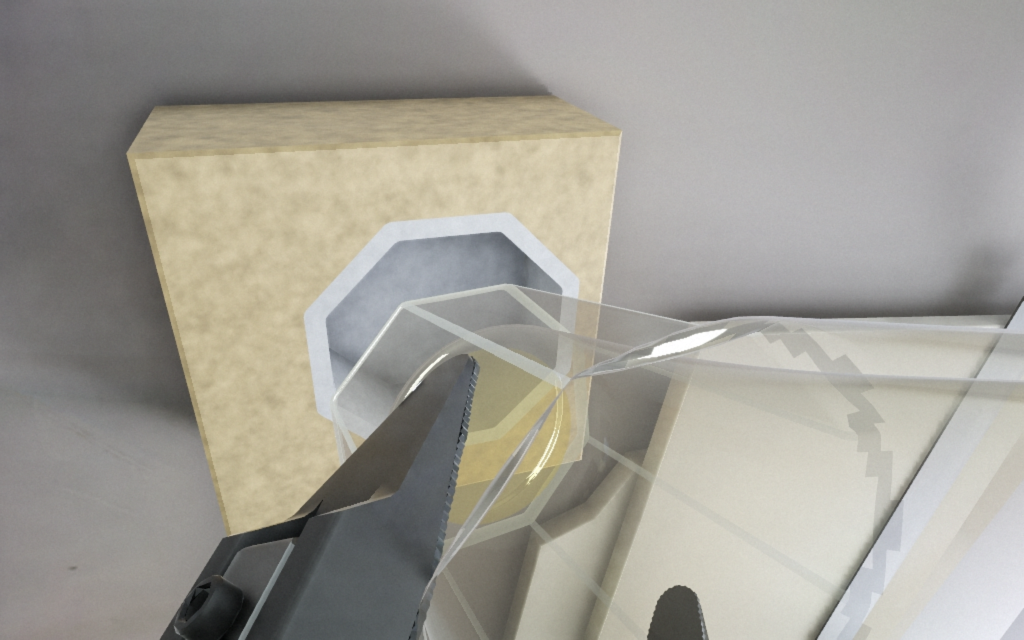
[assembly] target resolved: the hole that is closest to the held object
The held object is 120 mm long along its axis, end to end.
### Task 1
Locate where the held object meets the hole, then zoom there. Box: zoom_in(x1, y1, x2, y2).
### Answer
zoom_in(130, 10, 760, 640)
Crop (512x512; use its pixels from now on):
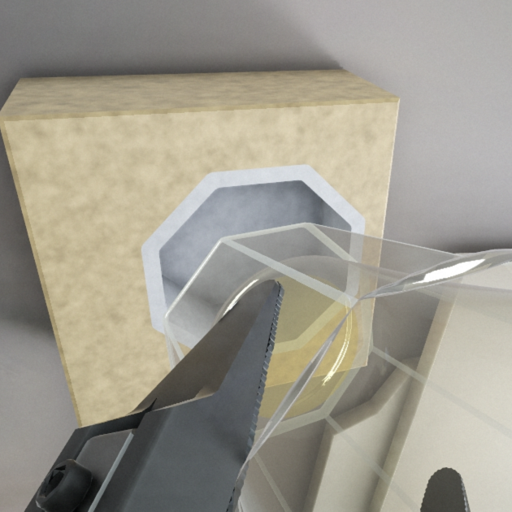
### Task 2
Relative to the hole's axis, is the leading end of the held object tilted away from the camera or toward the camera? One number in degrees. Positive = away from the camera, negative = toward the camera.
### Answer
14
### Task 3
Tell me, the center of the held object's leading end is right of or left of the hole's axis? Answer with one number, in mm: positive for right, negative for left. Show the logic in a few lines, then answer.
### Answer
Leading end at [275, 332], hole at [261, 272]
Gap along the axis ≈ 31.5 mm
Pushed straight in, it lands at [249, 273]
Its miss has a component of 11.5 px left
Scale that way ≈ 3.05 px/mm
Offset = 11.5 / 3.05 = 3.8 mm
Answer: -3.8
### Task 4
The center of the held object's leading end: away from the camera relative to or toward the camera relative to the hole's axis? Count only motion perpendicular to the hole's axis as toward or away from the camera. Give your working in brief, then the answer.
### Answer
Leading end at [275, 332], hole at [261, 272]
Gap along the axis ≈ 31.5 mm
Pushed straight in, it lands at [249, 273]
Its miss has a component of 3.8 px toward the camera
Scale that way ≈ 2.49 px/mm
Offset = 3.8 / 2.49 = 1.5 mm
Answer: toward
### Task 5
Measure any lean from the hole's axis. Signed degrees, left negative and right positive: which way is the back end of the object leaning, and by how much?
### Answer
+12°
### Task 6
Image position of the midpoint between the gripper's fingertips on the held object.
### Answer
[371, 382]
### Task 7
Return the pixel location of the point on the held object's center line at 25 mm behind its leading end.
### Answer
[314, 366]
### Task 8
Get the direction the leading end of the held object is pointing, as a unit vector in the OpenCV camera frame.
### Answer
[-0.43, -0.19, 0.88]
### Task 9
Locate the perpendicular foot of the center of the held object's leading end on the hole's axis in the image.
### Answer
[289, 329]
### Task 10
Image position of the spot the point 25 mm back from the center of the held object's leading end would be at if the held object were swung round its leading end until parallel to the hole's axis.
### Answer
[303, 395]
